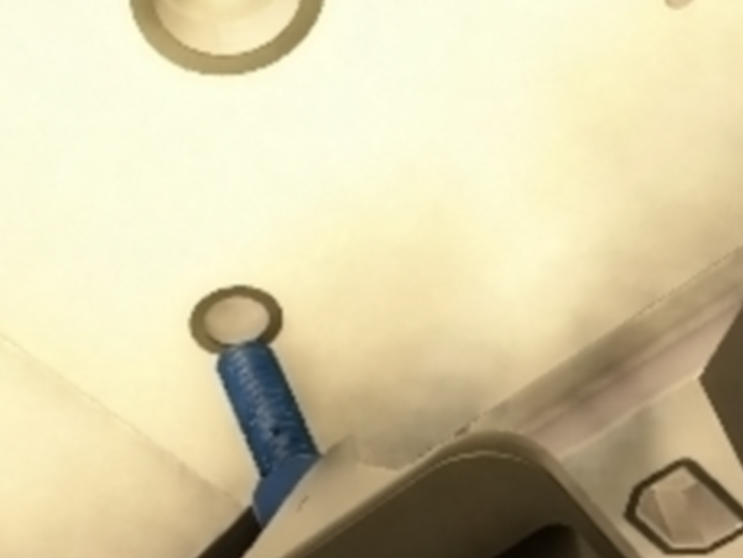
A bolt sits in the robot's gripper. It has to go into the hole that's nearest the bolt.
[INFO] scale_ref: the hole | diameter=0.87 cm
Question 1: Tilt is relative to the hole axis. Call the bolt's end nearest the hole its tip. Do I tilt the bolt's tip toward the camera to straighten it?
No.
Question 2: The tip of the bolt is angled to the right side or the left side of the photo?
It is angled to the left side.
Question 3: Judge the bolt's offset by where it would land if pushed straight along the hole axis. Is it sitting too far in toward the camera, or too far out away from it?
Too far out away from it
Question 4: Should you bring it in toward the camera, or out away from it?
In toward the camera
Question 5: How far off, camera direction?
4.1 mm too far from the camera.
